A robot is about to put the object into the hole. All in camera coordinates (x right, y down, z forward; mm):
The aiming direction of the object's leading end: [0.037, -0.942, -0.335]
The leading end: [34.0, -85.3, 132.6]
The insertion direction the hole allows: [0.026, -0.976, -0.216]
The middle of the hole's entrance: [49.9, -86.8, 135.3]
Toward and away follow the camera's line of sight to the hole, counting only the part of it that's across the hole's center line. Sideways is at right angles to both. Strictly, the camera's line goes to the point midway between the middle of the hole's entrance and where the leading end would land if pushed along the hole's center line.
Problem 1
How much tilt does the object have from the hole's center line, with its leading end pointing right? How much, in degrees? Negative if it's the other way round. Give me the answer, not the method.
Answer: 2
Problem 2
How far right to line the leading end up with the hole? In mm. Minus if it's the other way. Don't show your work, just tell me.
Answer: 14.5
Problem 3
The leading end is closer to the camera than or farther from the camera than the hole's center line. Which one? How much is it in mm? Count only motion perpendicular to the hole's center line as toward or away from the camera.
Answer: 7.1 mm closer
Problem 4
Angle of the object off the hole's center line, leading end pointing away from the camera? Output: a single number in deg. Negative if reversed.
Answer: -7
